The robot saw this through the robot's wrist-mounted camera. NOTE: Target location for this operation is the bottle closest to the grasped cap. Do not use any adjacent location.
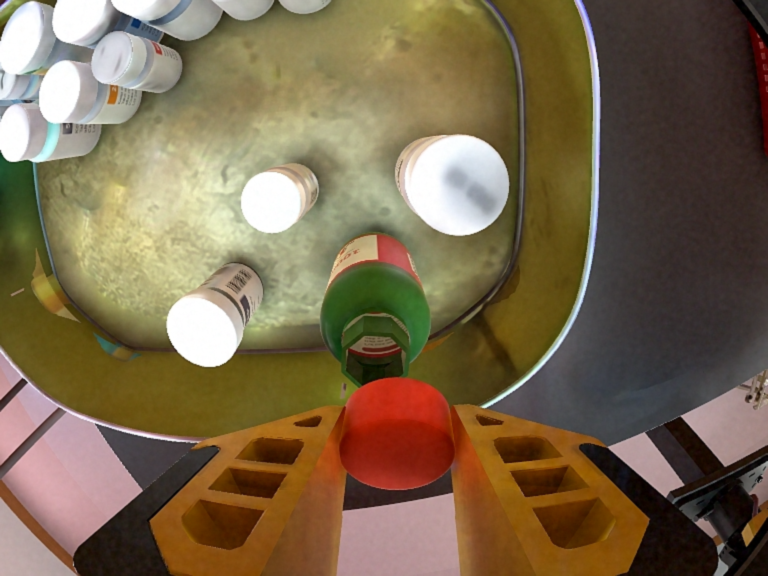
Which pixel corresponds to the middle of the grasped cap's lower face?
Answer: (396, 416)
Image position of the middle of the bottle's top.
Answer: (375, 362)
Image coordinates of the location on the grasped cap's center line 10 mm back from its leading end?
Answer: (396, 445)
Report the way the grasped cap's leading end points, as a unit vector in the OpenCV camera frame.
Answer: [0.03, -0.44, 0.90]
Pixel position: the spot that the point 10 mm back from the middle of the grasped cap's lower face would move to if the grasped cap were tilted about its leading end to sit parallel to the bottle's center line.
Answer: (399, 442)
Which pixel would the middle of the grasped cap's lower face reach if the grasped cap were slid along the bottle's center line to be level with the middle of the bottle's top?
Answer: (392, 370)
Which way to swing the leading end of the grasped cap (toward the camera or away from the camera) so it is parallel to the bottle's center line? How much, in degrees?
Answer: away, 5°
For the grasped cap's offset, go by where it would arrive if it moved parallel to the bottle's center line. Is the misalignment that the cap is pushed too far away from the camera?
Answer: Yes
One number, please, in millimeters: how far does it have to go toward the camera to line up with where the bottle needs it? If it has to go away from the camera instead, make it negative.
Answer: +3.2 mm
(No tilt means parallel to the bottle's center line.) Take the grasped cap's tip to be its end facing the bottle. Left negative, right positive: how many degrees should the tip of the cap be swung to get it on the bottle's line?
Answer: -4°
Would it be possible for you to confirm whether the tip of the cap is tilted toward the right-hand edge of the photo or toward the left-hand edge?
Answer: It is tilted toward the right-hand edge.
